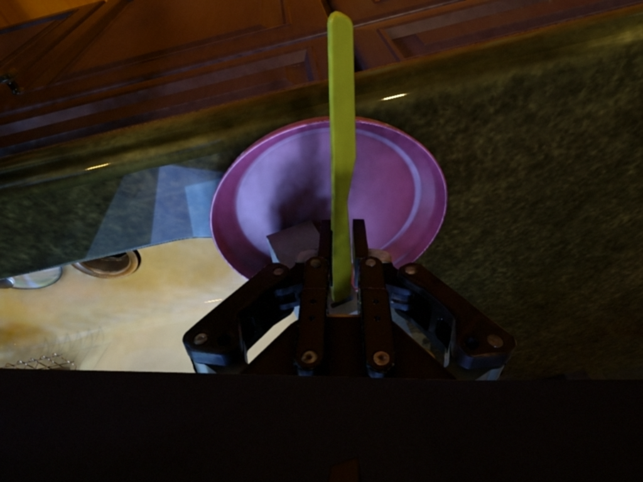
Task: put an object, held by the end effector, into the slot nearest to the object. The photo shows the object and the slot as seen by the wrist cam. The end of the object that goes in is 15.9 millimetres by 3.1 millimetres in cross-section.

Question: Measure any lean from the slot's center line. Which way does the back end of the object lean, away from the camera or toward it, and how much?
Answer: Away from the camera, 7 degrees.
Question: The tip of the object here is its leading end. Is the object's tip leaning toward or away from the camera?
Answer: It's leaning toward the camera.
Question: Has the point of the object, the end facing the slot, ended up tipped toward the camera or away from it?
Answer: Toward the camera
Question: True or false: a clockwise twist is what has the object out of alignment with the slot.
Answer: False
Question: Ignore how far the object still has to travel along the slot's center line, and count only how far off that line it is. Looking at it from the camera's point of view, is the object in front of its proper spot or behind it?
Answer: behind
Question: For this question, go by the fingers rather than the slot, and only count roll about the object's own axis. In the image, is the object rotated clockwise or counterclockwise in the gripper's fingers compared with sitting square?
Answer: counterclockwise
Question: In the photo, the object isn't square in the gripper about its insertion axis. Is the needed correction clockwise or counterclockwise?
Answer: Clockwise
